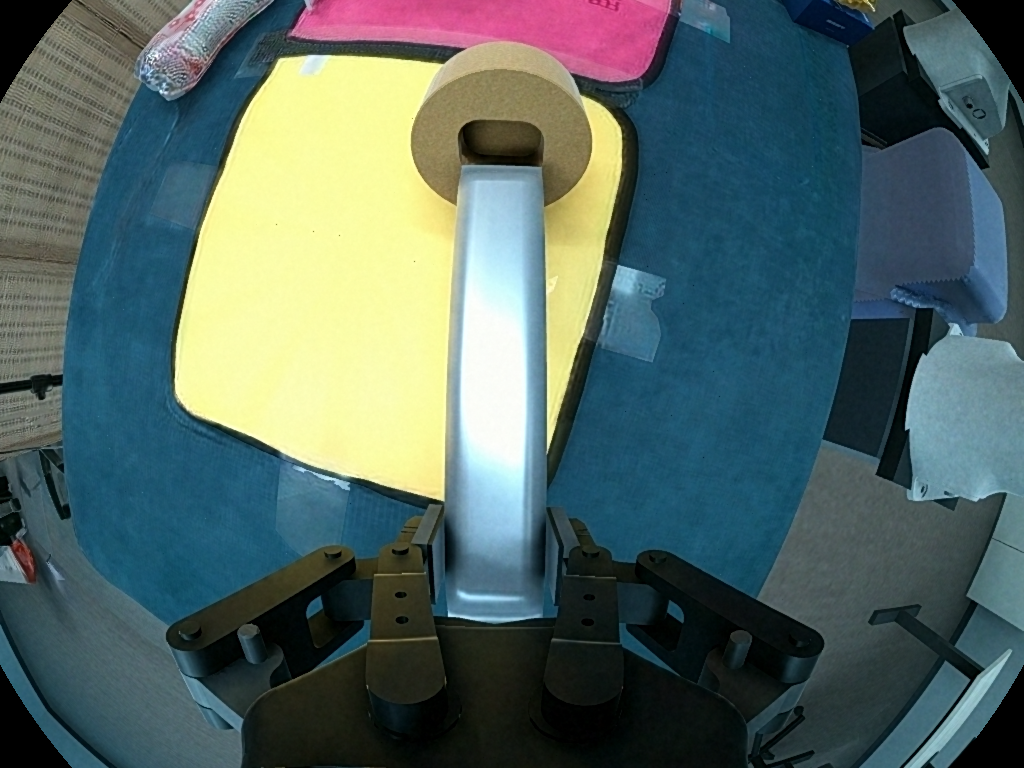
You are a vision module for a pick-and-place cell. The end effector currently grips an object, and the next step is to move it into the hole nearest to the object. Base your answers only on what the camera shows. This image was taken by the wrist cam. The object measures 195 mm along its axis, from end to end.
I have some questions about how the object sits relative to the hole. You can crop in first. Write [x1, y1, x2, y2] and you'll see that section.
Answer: [370, 90, 750, 470]
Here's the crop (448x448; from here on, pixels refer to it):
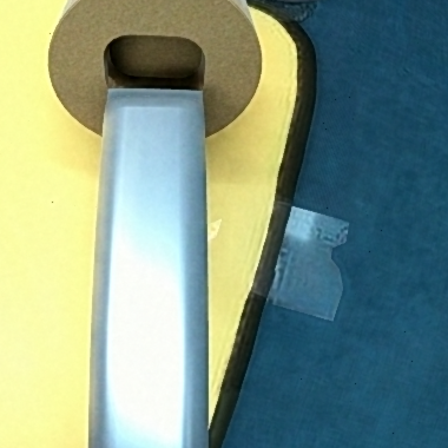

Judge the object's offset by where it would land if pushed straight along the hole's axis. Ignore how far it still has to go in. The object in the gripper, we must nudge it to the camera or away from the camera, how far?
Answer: To the camera, 8 mm.

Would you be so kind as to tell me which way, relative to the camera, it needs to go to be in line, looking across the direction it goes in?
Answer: Toward the camera

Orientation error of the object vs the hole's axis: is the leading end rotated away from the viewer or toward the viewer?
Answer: Toward

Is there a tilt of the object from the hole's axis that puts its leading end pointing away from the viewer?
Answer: No
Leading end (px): (155, 88)
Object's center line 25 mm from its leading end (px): (154, 140)
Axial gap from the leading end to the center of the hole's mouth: 2 mm
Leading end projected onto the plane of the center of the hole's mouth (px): (155, 86)
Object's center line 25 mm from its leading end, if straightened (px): (154, 126)
